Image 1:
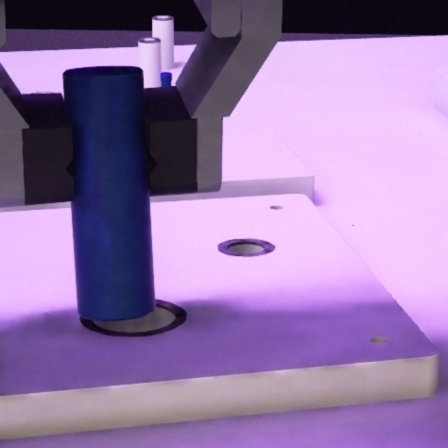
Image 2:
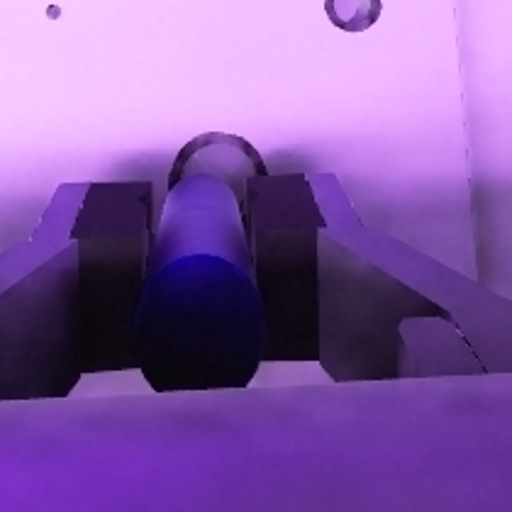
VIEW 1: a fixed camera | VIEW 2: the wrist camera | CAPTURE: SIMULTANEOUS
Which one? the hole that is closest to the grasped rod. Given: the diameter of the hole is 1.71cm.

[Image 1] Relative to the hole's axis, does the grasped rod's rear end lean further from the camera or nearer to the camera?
further
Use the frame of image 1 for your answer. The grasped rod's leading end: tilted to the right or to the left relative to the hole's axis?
right
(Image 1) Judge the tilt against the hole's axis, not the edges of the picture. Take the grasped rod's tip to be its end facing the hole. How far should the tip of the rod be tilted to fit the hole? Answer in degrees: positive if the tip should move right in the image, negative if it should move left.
-2°
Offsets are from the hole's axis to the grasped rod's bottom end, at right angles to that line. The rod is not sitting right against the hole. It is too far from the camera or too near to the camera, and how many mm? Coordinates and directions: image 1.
Too near to the camera, by 4.9 mm.
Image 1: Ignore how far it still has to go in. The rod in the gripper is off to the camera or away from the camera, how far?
To the camera, 4.9 mm.
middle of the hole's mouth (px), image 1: (133,316)
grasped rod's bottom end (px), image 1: (116,312)
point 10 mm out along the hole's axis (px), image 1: (132,271)
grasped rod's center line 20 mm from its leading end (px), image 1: (111,214)
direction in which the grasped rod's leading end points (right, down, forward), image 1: [0.02, 0.98, 0.21]
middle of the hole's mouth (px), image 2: (218,184)
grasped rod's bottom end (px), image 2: (200,213)
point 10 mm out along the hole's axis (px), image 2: (221,203)
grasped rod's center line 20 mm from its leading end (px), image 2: (200,246)
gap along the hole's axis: 3.1 mm
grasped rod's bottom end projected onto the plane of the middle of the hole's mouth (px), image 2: (200,207)
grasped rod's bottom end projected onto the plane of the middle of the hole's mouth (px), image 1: (117,326)
